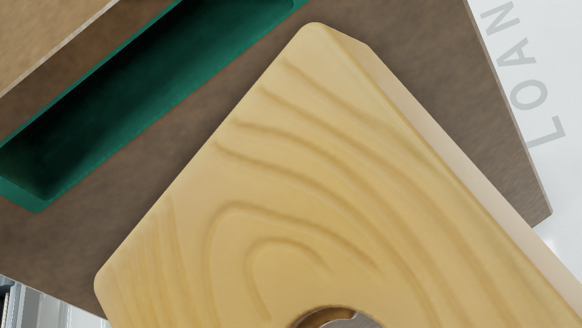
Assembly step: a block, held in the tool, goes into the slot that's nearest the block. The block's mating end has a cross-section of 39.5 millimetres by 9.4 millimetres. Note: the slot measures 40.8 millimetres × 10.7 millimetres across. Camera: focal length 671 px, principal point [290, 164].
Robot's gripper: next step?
Swing the block's rear end 6.8 degrees left and 12.8 degrees toward the camera, pivoting on its leading end. Roll it 18.2 degrees clockwise, as seen from its rear end. Move the block 3.9 mm left and 1.4 mm toward the camera. Then guide it straight in.
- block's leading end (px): [216, 164]
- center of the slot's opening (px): [141, 83]
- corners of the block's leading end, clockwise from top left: [309, 11], [359, 35], [148, 276], [86, 281]
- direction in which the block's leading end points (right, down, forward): [-0.53, -0.72, 0.44]
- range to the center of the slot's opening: 8.3 cm
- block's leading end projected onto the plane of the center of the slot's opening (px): [174, 78]
